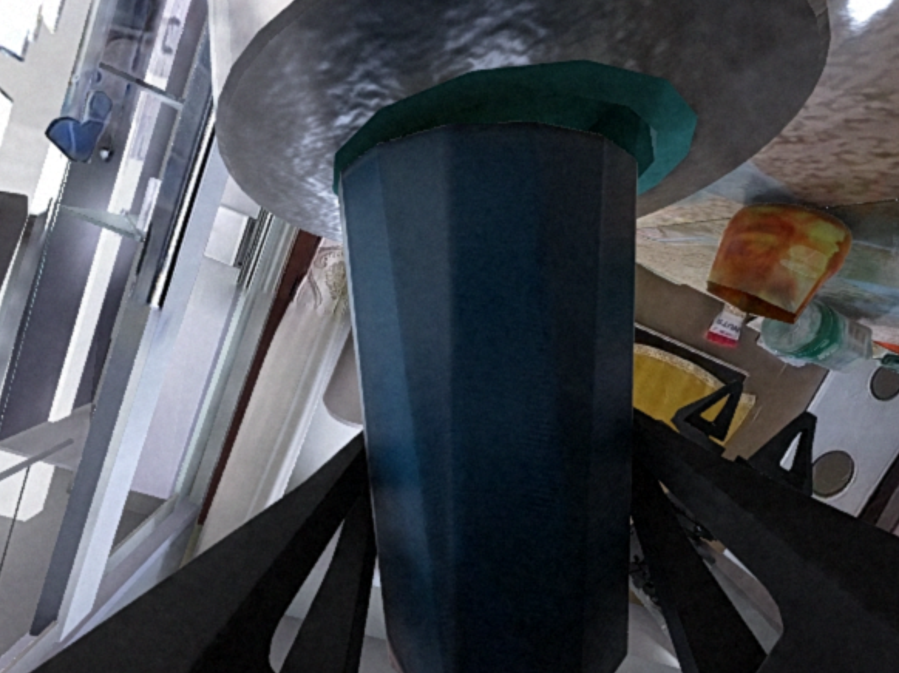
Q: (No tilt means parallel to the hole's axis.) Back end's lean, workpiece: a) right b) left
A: b
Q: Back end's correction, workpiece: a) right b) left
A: a
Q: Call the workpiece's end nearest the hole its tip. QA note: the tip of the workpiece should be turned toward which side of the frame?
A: Left
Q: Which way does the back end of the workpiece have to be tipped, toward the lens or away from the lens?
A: Toward the lens
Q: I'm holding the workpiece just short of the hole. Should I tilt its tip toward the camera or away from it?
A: Away from the camera.
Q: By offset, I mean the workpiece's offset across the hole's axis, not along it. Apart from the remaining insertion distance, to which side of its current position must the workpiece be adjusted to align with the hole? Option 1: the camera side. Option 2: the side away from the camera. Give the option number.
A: 2
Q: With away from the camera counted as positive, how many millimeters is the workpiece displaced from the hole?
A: -5 mm
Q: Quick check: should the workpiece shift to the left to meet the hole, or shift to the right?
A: It should shift to the right.
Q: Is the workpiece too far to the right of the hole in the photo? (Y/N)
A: N
